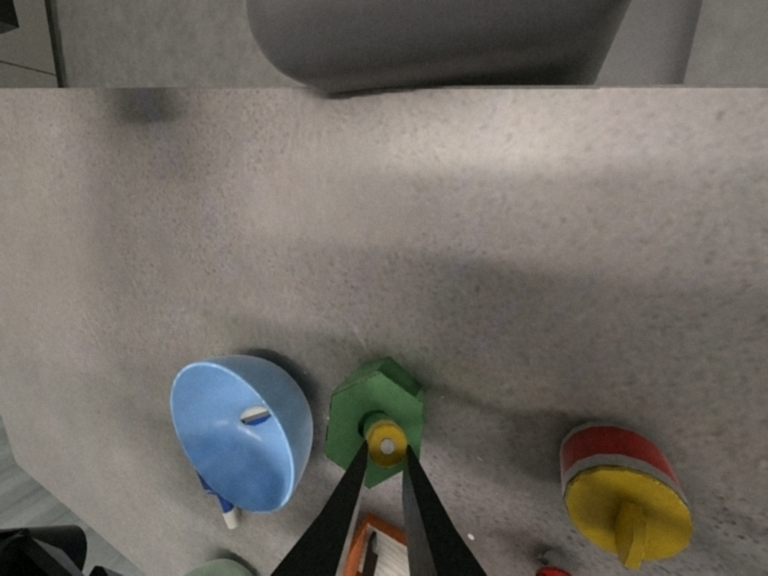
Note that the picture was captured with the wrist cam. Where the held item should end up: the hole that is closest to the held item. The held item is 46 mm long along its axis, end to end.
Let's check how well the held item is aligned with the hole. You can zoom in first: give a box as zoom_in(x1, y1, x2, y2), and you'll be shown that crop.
zoom_in(320, 360, 420, 460)
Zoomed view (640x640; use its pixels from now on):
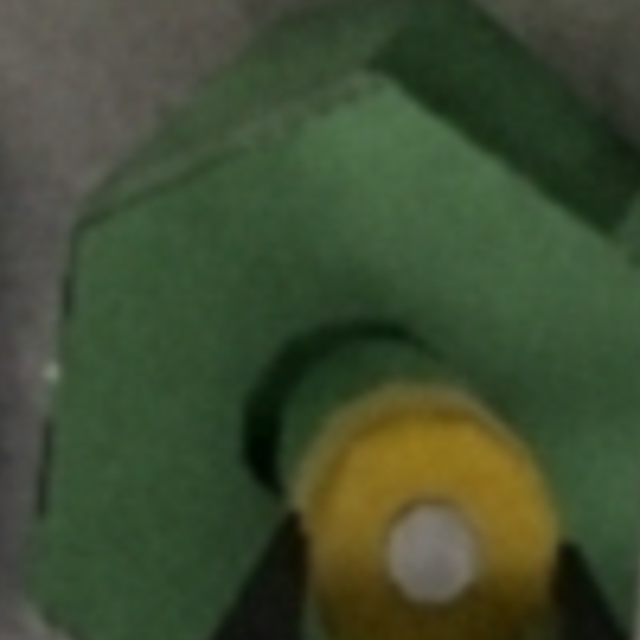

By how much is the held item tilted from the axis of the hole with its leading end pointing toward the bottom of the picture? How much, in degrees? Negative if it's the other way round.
2

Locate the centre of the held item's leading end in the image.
[377, 442]

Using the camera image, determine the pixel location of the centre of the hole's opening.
[354, 438]

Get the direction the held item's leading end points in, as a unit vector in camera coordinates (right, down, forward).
[-0.09, 0.26, 0.96]

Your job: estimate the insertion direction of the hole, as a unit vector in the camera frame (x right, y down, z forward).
[-0.13, 0.22, 0.97]

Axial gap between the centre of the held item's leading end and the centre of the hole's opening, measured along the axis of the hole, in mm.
Hard to tell when looking along the axis: probably 0 to 9 mm. A side view would help.

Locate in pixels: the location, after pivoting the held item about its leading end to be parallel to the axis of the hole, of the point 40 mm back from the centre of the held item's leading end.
[448, 562]

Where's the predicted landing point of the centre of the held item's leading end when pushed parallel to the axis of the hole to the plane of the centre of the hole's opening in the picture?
[371, 431]
